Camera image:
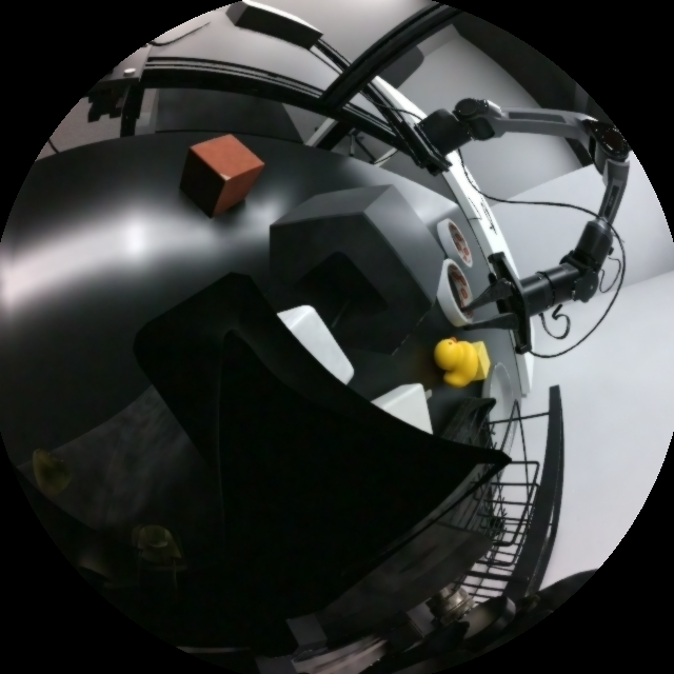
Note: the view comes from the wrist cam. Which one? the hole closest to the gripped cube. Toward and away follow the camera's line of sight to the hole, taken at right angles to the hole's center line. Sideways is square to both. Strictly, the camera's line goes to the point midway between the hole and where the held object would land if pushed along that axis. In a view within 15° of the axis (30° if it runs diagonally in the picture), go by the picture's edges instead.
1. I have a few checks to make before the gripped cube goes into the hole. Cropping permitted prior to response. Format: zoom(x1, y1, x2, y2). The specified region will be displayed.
zoom(230, 180, 450, 400)
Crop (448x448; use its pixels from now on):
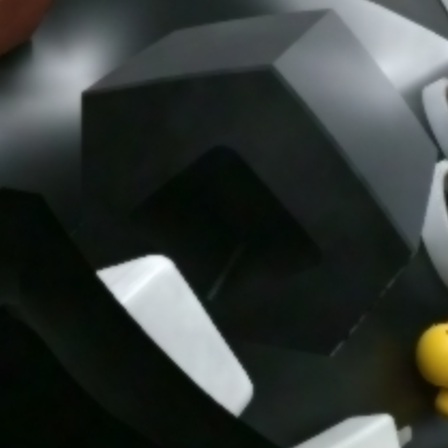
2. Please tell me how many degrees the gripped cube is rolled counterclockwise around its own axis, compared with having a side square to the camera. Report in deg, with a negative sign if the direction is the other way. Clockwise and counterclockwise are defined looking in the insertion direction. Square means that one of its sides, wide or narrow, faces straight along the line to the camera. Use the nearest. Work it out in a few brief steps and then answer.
Across its leading end, its midline runs from [111, 264] to [197, 384]
Square to the camera, that would run from [101, 272] to [212, 382]
So it's rolled about 21° clockwise
So: -21
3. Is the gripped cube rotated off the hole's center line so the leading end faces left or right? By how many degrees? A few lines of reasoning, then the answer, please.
Leading end at [156, 327]
10 mm back along its center line: [117, 367]
If it were straight, that would be at [126, 373]
The difference has a component of 10.2 px left
At about 6.26 px/mm, that's 10.2 / 6.26 = 1.6 mm
Its rear end leans asin(1.6 / 10) = 9° that way, so its leading end points right
So: 9° right
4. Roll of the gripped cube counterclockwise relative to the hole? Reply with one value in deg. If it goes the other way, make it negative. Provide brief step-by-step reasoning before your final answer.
Across its leading end, its midline runs from [111, 264] to [197, 384]
Matched to the hole, that would run from [106, 266] to [203, 384]
So it's rolled about 8° clockwise
So: -8
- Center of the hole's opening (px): [217, 235]
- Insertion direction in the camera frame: [0.43, -0.72, 0.55]
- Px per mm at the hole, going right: 5.1
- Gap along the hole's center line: 24.3 mm
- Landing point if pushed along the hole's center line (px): [217, 237]
